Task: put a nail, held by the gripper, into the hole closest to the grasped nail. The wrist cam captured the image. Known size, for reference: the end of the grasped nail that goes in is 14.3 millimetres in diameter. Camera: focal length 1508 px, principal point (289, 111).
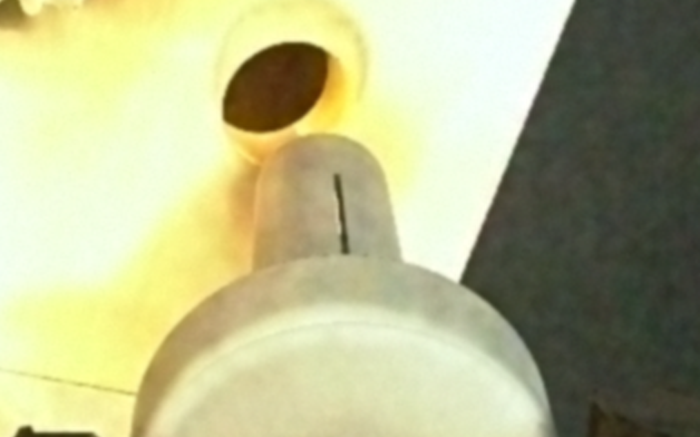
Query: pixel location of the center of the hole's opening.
(289, 107)
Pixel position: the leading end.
(321, 191)
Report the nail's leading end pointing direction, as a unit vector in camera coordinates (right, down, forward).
[-0.01, -0.38, 0.93]
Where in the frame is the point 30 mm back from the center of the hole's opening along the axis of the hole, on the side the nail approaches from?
(365, 217)
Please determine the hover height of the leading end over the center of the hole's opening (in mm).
12.5
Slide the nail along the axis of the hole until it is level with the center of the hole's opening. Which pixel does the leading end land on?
(293, 148)
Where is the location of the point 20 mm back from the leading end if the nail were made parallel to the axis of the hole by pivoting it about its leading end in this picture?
(377, 276)
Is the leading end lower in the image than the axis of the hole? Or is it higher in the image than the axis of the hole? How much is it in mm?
5.1 mm lower
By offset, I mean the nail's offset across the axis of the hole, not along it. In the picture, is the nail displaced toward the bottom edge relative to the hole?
Yes
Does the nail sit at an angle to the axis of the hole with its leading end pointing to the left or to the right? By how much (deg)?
13° right
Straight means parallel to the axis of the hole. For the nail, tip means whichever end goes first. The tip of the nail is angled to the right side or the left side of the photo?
It is angled to the right side.
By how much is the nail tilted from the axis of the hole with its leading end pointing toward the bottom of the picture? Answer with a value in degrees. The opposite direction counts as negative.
-1
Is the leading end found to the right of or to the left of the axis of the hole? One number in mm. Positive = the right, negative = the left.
0.5
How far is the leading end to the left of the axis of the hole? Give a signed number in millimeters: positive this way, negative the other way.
-0.5
